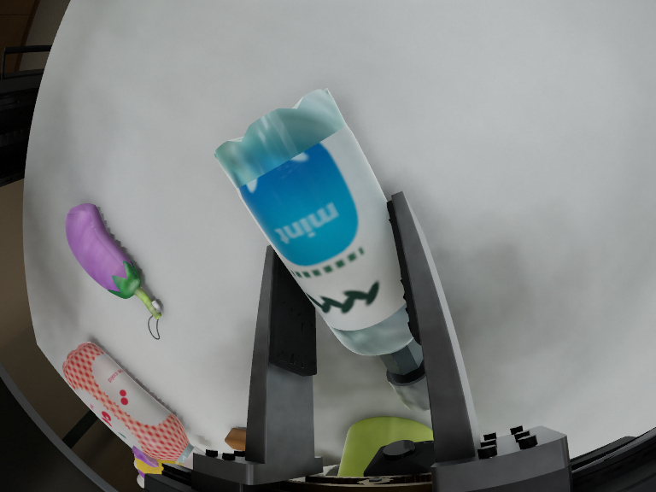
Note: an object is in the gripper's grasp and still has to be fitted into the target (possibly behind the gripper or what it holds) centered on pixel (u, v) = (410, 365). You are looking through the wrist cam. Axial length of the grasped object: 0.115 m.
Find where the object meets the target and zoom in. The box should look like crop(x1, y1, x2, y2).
crop(290, 220, 480, 410)
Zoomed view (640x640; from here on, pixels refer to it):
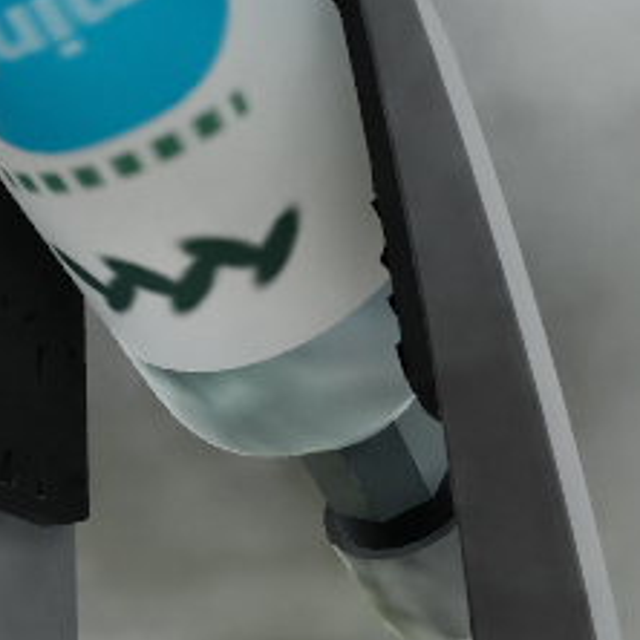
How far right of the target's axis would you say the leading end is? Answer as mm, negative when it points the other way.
-0.2
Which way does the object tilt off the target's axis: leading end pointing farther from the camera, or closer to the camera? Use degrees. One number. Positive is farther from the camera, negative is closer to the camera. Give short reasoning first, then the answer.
If it were straight, the object would be seen about 50° from end-on
It's seen about 42° from end-on
Its tail end leans 50 - 42 = 8° closer to the camera, so its leading end points farther from the camera
=> +8
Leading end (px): (387, 464)
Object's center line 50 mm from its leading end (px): (238, 198)
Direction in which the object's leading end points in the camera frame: [0.47, 0.80, 0.38]
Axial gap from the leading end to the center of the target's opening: 4.6 mm
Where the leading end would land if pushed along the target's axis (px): (399, 485)
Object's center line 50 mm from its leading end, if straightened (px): (221, 175)
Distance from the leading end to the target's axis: 1.6 mm
